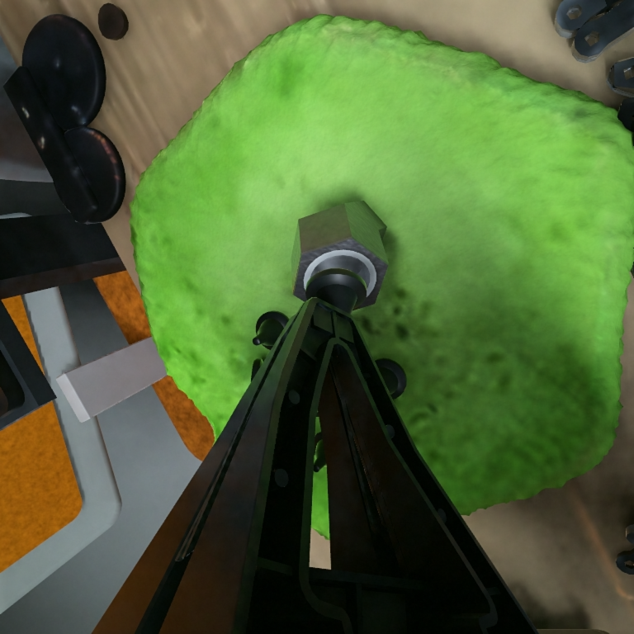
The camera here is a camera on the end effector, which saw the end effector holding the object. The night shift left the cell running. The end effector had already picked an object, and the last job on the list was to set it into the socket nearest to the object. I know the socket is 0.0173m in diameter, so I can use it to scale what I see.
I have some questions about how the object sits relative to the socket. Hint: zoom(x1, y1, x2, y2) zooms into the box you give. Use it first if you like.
zoom(250, 200, 400, 350)
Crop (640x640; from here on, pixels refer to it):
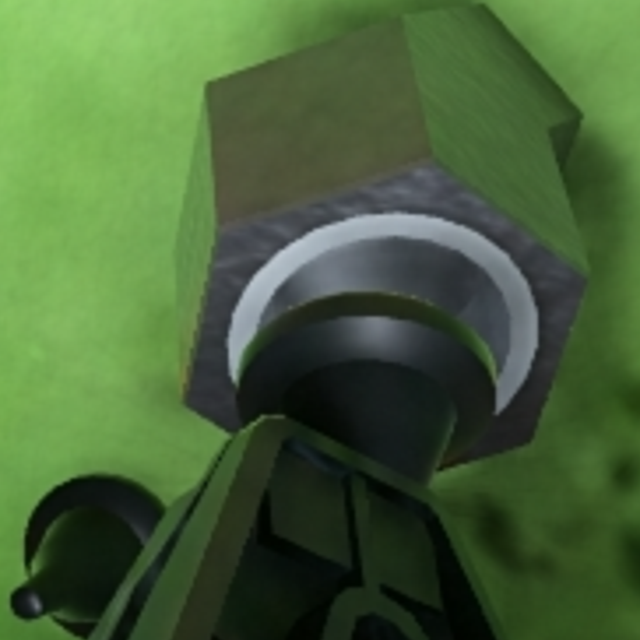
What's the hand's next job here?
Tilt the object's back end 7° to the right and 12° toward the viewer, pivoting on its leading end. Shift the object 1.3 mm to the right and 6.9 mm away from the viewer. Then guide it straight in.
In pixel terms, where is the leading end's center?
(366, 368)
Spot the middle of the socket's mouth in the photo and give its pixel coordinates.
(383, 344)
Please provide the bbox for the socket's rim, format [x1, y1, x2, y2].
[253, 235, 511, 443]
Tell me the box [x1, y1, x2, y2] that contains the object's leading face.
[236, 281, 495, 447]
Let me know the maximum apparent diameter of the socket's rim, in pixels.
260 px
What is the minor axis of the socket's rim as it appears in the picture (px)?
205 px
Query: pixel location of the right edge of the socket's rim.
(511, 322)
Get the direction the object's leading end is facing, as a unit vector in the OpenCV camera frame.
[0.03, -0.81, 0.59]
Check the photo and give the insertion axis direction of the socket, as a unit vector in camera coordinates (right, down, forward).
[-0.07, -0.66, 0.75]
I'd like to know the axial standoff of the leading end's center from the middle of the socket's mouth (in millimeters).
11.1 mm
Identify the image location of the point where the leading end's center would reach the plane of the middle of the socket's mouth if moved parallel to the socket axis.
(349, 264)
